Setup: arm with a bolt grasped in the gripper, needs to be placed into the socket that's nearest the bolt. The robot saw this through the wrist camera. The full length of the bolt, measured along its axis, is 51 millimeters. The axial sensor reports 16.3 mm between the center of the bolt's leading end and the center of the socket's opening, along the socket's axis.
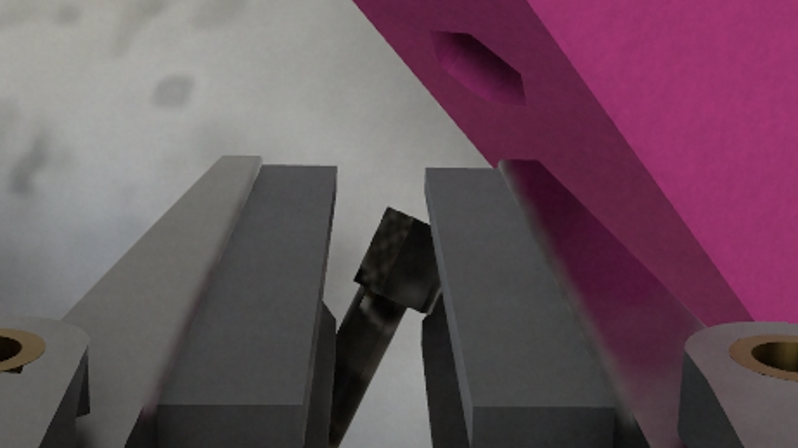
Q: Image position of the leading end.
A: x=427, y=223

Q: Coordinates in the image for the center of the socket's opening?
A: x=478, y=68

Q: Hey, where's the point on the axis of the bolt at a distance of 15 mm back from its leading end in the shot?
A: x=364, y=354

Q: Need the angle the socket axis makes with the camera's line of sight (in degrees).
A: 67

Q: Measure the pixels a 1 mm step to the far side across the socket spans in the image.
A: 3.8

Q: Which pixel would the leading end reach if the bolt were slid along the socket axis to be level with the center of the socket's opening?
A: x=509, y=102

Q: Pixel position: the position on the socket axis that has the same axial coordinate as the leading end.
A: x=393, y=191

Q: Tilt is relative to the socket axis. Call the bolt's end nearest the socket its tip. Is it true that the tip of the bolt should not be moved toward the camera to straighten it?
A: Yes

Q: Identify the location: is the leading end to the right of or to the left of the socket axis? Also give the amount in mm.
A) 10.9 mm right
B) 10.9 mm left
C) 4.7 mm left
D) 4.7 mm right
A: D

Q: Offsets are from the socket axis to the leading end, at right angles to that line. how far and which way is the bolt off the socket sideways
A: 4.7 mm right

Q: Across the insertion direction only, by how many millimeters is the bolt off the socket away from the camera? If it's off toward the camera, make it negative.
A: +2.6 mm

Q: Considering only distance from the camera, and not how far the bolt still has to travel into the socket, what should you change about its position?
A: Move it closer to the camera

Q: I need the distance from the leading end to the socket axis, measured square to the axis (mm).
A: 5.4
